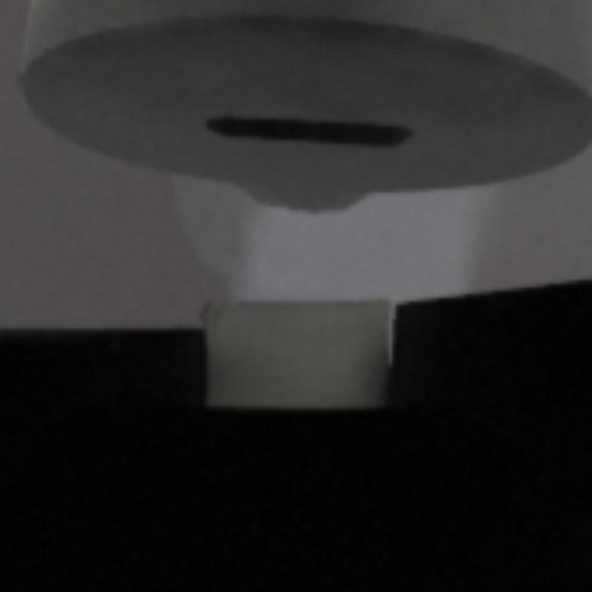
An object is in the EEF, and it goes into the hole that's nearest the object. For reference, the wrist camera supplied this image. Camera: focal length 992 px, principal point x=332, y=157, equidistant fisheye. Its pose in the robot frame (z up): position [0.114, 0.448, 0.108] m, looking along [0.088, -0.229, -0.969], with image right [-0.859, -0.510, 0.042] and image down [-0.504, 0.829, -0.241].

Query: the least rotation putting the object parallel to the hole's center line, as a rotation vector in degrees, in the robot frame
[-11, -6, -4]
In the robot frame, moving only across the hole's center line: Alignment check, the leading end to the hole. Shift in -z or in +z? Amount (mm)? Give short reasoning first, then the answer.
Move right ≈ 0.3 mm, along [-0.89, -0.46, 0.00]
Move away from the camera ≈ -0.5 mm, along [0.00, 0.00, -1.00]
z: 0.3 × 0.0 + -0.5 × -1.0 = 0.5 mm
Final answer: +z, 0.5 mm
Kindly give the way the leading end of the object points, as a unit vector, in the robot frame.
[0.50, -0.83, -0.22]
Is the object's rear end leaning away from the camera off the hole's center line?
no
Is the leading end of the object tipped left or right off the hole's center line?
left
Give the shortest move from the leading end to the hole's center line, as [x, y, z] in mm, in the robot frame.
[-0.3, -0.1, 0.5]
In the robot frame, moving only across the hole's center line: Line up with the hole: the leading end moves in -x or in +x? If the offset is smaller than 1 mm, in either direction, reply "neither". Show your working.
Move right ≈ 0.3 mm, along [-0.89, -0.46, 0.00]
Move away from the camera ≈ -0.5 mm, along [0.00, 0.00, -1.00]
x: 0.3 × -0.89 + -0.5 × 0.0 = -0.3 mm
Final answer: neither
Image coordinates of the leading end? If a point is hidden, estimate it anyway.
x=295, y=299
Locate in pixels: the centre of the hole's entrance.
x=308, y=131
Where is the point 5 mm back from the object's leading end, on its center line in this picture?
x=296, y=339
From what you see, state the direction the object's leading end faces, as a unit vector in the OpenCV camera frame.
[-0.02, -0.89, 0.45]
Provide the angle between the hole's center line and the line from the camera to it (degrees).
74 degrees
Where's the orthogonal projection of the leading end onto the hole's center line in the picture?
x=298, y=298
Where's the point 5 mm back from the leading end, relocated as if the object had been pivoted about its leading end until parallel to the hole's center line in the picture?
x=293, y=341
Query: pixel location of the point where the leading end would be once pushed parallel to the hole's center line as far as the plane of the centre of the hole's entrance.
x=306, y=132
